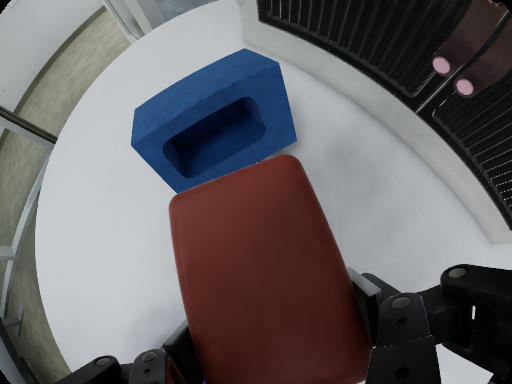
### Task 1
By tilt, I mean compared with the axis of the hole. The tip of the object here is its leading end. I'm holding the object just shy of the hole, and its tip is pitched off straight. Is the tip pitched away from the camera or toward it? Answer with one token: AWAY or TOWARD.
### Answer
TOWARD
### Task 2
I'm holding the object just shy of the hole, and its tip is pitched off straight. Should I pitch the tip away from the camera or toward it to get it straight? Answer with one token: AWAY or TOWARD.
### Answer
AWAY
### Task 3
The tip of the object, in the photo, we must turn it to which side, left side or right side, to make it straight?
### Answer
left
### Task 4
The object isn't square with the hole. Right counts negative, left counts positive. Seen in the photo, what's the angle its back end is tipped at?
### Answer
11°
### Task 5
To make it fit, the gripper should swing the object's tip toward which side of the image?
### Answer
Left
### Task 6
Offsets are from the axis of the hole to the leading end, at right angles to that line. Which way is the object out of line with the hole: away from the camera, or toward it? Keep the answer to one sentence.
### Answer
It is out of line toward the camera.
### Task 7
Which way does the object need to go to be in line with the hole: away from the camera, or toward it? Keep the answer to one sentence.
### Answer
It needs to go away from the camera.
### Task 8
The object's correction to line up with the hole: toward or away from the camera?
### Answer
Away
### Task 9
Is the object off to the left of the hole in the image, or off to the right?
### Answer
It's off to the left.
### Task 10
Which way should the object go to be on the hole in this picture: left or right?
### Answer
right
